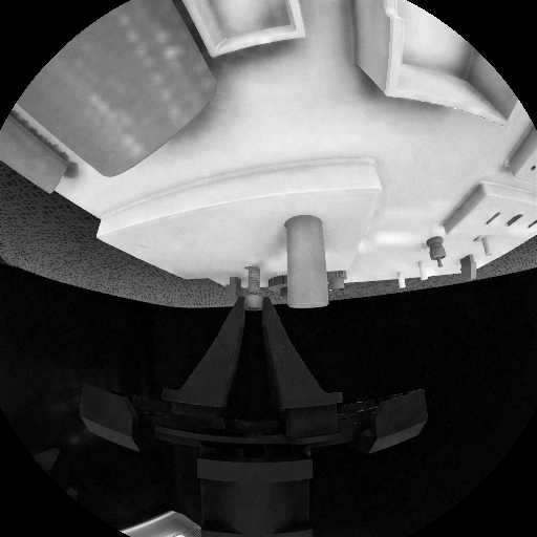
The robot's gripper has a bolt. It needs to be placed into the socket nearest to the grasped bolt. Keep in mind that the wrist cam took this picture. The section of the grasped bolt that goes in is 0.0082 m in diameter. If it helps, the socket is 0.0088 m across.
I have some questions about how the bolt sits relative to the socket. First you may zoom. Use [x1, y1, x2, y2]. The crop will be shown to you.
[200, 240, 310, 350]
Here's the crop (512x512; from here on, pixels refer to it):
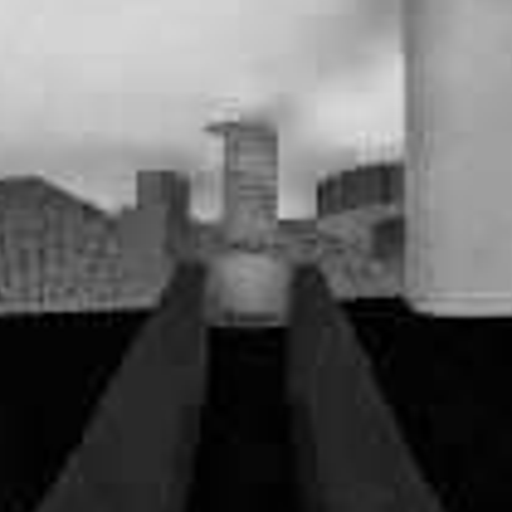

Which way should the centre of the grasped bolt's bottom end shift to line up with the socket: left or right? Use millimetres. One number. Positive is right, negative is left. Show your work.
Leading end at (251, 134), socket at (234, 130)
Gap along the axis ≈ 3.3 mm
Pushed straight in, it lands at (251, 113)
Its miss has a component of 17.2 px right
Scale that way ≈ 6.42 px/mm
Offset = 17.2 / 6.42 = 2.7 mm
Answer: -2.7

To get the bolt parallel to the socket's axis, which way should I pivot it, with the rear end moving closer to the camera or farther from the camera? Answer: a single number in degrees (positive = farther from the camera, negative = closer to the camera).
7
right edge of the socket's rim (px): (262, 131)
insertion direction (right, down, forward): [0.00, -0.96, 0.29]
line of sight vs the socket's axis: 73 deg
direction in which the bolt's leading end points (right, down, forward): [-0.01, -0.92, 0.40]
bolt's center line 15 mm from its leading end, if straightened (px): (248, 232)
